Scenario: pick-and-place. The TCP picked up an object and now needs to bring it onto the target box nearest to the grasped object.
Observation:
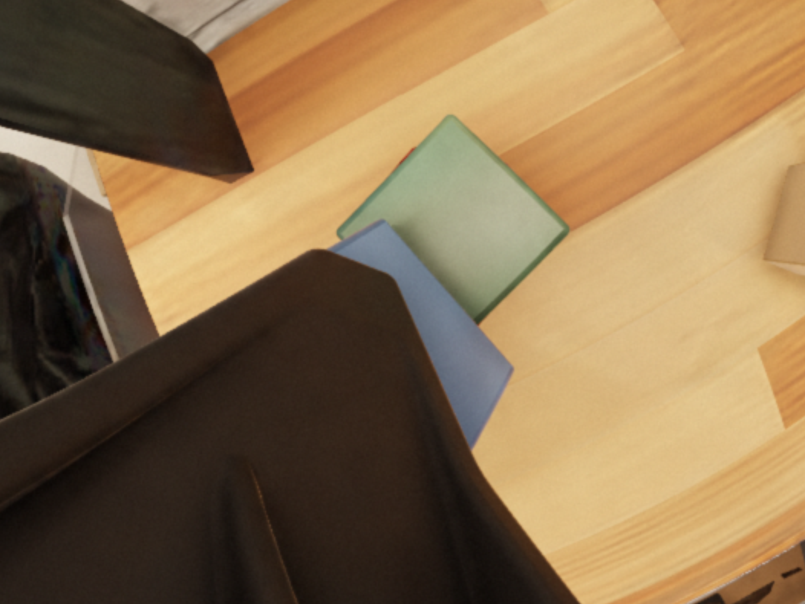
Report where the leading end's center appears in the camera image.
[389, 341]
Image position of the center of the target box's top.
[450, 232]
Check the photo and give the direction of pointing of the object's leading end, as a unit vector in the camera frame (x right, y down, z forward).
[0.49, -0.17, 0.86]
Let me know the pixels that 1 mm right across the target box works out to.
6.0
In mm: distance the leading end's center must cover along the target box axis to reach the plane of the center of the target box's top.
Hard to tell when looking along the axis: probably 0 to 9 mm. A side view would settle it.
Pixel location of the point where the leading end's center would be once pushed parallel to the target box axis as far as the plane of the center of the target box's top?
[397, 334]
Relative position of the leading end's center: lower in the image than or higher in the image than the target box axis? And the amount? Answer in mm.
Lower, 17.3 mm
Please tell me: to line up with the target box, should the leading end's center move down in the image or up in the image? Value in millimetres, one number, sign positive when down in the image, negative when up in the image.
-17.3
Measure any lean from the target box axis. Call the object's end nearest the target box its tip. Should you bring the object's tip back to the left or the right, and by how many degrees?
The left, 13.9°
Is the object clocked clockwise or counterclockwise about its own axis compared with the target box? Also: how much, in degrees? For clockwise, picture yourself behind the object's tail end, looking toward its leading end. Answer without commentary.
Clockwise, 4.0°
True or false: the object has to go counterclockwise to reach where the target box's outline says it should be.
True.
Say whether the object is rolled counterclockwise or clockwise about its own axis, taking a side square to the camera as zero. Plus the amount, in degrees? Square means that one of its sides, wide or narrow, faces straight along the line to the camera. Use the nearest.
Clockwise, 6.2°
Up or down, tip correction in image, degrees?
Down 14.8°
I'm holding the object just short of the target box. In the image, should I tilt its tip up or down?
Down
